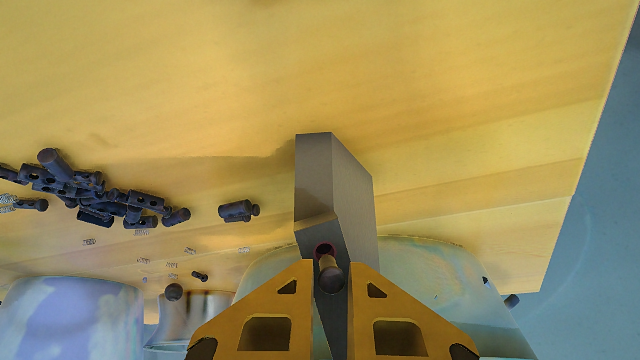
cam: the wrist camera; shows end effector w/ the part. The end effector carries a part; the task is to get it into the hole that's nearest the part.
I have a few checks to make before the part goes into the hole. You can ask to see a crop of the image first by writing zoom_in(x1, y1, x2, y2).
zoom_in(280, 220, 380, 320)
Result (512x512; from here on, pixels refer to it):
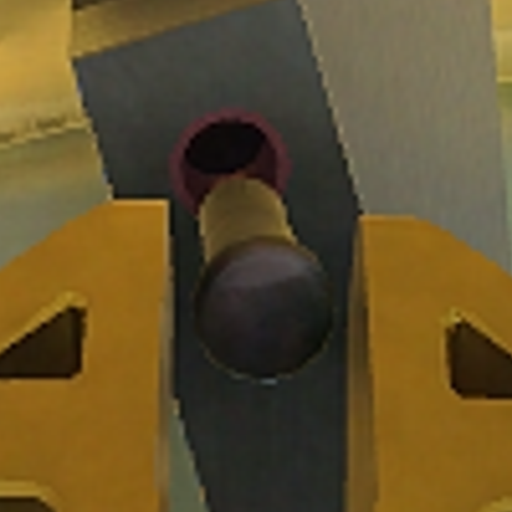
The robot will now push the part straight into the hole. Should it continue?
Yes. It's lined up and straight, so slide it straight in.
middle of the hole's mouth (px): [229, 167]
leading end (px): [241, 217]
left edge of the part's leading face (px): [197, 218]
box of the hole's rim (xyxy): [180, 119, 278, 215]
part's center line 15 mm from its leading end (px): [262, 303]
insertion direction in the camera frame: [-0.05, -0.07, 1.00]
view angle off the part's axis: 17°
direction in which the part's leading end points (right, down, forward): [-0.06, -0.09, 0.99]
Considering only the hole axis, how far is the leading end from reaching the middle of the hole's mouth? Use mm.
Unclear from nearly end-on: about 4 to 19 mm. A look from the side would settle it.
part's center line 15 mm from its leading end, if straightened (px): [262, 297]
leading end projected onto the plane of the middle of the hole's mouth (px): [227, 164]
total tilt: 1°
